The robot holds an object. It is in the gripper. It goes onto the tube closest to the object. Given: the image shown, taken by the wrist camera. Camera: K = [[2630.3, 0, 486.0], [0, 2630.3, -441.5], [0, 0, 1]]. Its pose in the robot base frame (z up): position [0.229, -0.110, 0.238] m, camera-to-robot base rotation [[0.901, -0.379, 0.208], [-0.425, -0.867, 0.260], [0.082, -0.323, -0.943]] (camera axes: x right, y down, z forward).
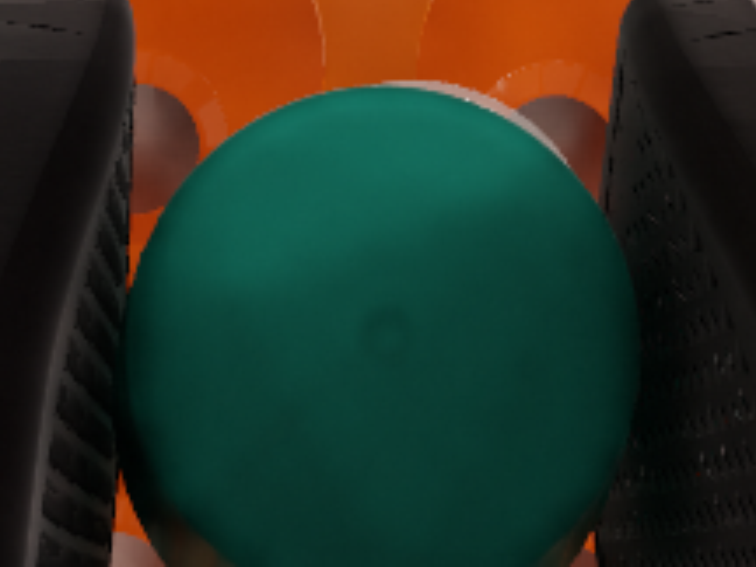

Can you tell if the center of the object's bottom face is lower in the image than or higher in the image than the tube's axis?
lower

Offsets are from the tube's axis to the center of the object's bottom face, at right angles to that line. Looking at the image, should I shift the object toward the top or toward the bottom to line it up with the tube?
Shift it toward the top of the image.

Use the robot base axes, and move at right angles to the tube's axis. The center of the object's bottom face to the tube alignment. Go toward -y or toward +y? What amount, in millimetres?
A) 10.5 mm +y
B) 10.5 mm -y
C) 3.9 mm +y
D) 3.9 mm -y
C

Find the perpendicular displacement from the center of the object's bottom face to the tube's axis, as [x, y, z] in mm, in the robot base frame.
[4.1, 3.9, 0.0]

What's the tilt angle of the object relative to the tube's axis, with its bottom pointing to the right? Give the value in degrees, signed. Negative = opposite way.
-1

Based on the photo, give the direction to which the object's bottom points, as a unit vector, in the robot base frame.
[-0.08, -0.15, -0.98]

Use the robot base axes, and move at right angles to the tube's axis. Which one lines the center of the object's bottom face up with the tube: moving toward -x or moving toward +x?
+x

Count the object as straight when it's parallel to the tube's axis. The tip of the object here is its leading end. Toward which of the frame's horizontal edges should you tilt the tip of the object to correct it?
Toward the top edge

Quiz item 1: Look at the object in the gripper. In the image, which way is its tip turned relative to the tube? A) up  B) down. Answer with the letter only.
B

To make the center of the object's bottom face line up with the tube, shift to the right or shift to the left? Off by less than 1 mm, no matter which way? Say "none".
right
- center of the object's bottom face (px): [370, 393]
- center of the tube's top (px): [414, 268]
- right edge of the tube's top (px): [602, 269]
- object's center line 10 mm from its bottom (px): [383, 339]
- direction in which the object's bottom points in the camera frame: [-0.09, 0.48, 0.87]

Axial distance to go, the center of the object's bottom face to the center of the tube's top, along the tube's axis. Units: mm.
Hard to tell from nearly end-on: roughly 0 to 7 mm. A side view would help.
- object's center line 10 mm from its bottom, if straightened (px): [380, 386]
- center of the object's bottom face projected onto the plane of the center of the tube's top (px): [366, 395]
